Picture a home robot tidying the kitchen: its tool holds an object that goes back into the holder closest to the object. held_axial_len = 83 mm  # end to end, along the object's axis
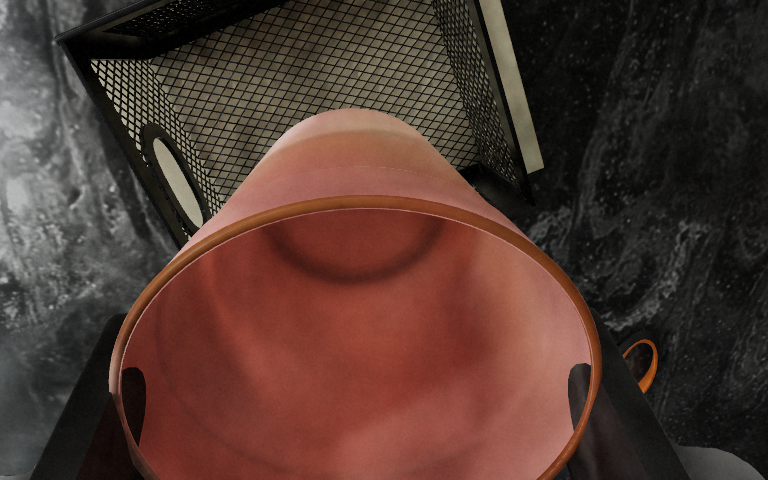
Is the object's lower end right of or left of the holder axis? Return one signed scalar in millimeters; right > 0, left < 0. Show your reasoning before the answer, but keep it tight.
Leading end at (353, 201), holder at (320, 132)
Gap along the axis ≈ 5.1 mm
Pushed straight in, it lands at (352, 197)
Its miss has a component of 30.6 px right
Scale that way ≈ 3.33 px/mm
Offset = 30.6 / 3.33 = 9.2 mm
Final answer: 9.2

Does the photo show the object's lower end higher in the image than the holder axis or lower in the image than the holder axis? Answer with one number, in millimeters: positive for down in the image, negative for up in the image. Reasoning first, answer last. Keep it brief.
Leading end at (353, 201), holder at (320, 132)
Gap along the axis ≈ 5.1 mm
Pushed straight in, it lands at (352, 197)
Its miss has a component of 65.4 px down in the image
Scale that way ≈ 3.29 px/mm
Offset = 65.4 / 3.29 = 19.9 mm
Final answer: 19.9

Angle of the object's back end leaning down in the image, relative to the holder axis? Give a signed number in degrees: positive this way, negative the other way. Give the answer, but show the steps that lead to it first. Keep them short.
Leading end at (353, 201)
50 mm back along its center line: (357, 297)
If it were straight, that would be at (361, 265)
The difference has a component of 33.4 px down in the image
At about 4.37 px/mm, that's 33.4 / 4.37 = 7.6 mm
Its back end leans asin(7.6 / 50) = 9° that way, so its leading end points up in the image
Final answer: 9

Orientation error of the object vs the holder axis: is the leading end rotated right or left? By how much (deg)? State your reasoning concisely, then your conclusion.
Leading end at (353, 201)
50 mm back along its center line: (357, 297)
If it were straight, that would be at (361, 265)
The difference has a component of 4.6 px left
At about 4.79 px/mm, that's 4.6 / 4.79 = 1.0 mm
Its back end leans asin(1.0 / 50) = 1° that way, so its leading end points right
Final answer: 1 deg right
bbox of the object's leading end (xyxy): [258, 108, 444, 279]
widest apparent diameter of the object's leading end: 187 px
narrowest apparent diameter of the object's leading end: 170 px
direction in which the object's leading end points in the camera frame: [-0.07, -0.48, 0.88]
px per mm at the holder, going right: 3.4
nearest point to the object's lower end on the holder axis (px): (319, 134)
